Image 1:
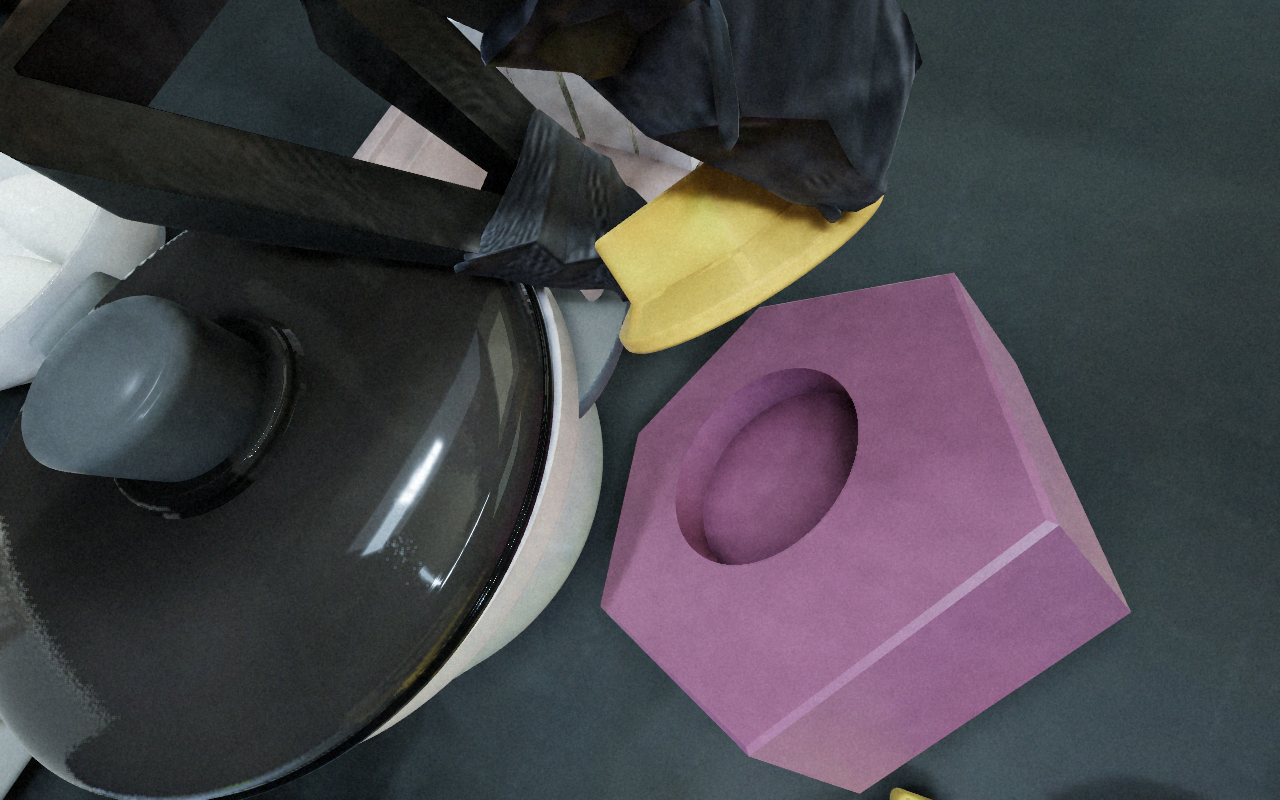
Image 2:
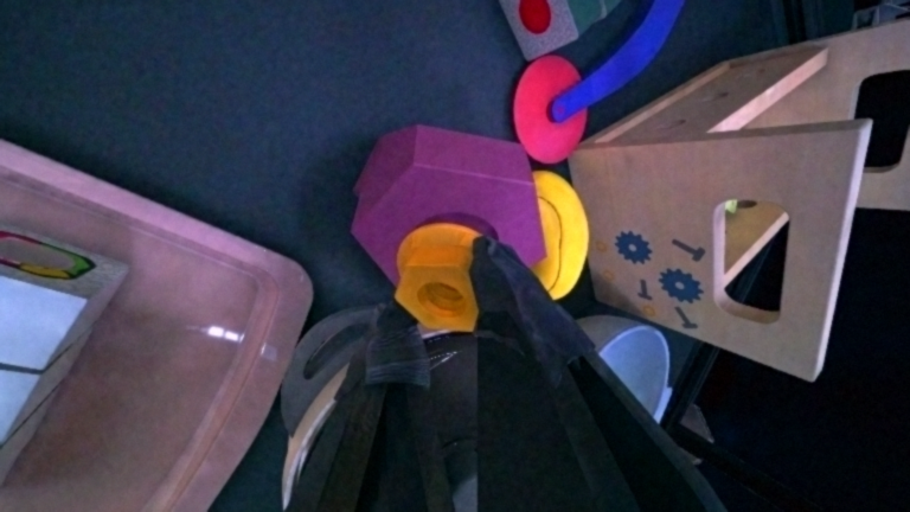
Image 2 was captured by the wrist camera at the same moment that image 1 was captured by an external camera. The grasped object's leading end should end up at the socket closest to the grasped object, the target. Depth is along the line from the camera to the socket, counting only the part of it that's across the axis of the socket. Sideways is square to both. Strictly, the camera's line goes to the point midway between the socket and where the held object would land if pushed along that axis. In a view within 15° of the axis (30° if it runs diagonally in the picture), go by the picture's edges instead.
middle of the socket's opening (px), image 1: (753, 458)
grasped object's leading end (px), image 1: (741, 271)
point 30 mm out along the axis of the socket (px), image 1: (621, 355)
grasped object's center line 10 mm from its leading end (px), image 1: (699, 199)
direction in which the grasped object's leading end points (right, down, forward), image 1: [0.56, 0.77, 0.30]
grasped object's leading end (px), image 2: (452, 270)
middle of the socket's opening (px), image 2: (454, 246)
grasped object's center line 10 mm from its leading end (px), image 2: (443, 293)
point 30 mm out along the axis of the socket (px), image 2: (455, 310)
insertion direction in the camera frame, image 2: [-0.02, -0.76, 0.65]
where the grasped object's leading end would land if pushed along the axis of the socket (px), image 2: (451, 209)
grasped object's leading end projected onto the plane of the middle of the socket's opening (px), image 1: (858, 391)

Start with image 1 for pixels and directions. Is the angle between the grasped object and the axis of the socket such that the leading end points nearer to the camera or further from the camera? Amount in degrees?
10.4° nearer

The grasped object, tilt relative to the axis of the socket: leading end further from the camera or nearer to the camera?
nearer

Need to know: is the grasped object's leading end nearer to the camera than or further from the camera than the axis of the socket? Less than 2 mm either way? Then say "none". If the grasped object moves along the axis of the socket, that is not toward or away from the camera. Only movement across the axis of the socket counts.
nearer

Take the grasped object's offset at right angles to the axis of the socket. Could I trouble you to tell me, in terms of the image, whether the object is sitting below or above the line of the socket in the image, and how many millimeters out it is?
Above, 18.5 mm

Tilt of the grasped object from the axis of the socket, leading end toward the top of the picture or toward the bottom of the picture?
down

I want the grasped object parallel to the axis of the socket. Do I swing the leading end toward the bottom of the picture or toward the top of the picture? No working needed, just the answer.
up

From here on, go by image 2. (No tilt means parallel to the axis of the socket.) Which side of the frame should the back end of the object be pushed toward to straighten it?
Right

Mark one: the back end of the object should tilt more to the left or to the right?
right
